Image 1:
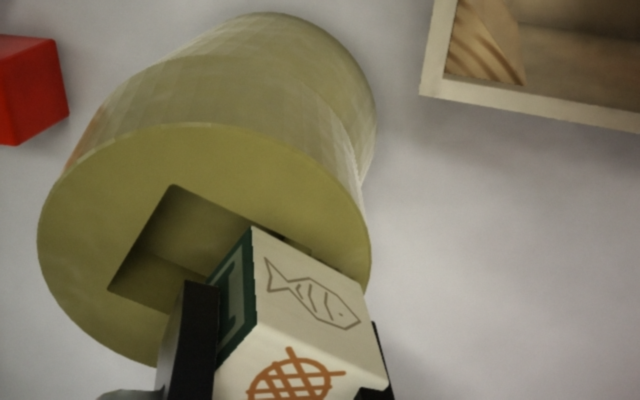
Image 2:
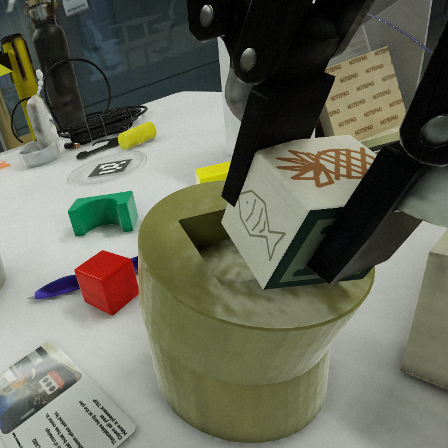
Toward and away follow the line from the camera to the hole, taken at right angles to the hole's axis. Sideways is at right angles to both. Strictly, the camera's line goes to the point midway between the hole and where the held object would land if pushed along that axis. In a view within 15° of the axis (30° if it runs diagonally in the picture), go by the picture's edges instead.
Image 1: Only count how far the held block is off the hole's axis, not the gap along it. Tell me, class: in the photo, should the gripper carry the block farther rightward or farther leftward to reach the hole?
It should carry it farther leftward.

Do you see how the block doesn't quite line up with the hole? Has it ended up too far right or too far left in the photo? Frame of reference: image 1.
It's ended up too far right.

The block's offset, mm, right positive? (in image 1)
14.3 mm

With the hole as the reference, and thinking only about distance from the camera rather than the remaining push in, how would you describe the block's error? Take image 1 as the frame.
Further from the camera than the target

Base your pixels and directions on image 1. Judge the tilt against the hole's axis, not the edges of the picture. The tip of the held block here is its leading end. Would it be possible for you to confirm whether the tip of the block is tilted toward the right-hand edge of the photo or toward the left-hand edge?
It is tilted toward the left-hand edge.

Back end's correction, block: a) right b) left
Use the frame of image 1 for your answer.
b

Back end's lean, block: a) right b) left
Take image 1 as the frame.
a

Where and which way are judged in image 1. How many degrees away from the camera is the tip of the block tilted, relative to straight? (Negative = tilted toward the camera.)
4°

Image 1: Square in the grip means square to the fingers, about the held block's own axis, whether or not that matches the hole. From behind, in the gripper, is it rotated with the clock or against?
with

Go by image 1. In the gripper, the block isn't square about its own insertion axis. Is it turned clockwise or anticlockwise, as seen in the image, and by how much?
clockwise, 15°

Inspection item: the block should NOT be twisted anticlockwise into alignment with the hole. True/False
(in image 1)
False

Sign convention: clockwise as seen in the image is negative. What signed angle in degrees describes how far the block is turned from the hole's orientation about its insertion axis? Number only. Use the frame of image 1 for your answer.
-5
